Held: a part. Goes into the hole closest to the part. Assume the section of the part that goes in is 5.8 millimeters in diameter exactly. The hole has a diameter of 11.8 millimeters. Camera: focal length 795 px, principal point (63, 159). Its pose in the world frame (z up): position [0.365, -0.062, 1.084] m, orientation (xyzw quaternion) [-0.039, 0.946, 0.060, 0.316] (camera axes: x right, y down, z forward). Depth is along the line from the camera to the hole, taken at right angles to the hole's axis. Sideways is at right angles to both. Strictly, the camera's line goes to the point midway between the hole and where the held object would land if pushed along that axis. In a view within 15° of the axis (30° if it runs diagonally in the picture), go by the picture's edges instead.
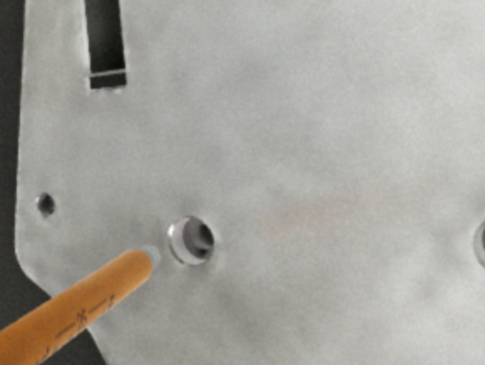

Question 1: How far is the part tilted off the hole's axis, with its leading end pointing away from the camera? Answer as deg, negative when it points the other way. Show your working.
If it were straight, the part would be seen about 33° from end-on
It's seen about 23° from end-on
Its rear end leans 33 - 23 = 10° nearer to the camera, so its leading end points further from the camera
=> 10

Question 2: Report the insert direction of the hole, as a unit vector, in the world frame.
[0.00, 0.00, -1.00]

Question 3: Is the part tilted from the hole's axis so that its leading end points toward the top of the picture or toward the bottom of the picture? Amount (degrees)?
6 degrees up

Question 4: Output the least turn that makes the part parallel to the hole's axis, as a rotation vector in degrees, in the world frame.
[0, 13, 0]

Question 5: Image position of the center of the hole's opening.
(190, 241)

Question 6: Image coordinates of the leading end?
(152, 254)

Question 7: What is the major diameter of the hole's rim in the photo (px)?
48

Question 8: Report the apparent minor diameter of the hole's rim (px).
41

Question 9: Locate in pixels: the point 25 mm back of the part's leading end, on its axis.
(113, 282)

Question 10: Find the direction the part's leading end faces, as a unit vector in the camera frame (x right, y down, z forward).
[0.41, -0.11, 0.90]

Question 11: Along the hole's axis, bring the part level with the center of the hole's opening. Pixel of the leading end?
(190, 240)

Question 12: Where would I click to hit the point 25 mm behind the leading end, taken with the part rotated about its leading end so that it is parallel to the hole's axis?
(90, 277)

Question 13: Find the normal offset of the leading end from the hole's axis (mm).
0.2

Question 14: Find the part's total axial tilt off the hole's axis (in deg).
13
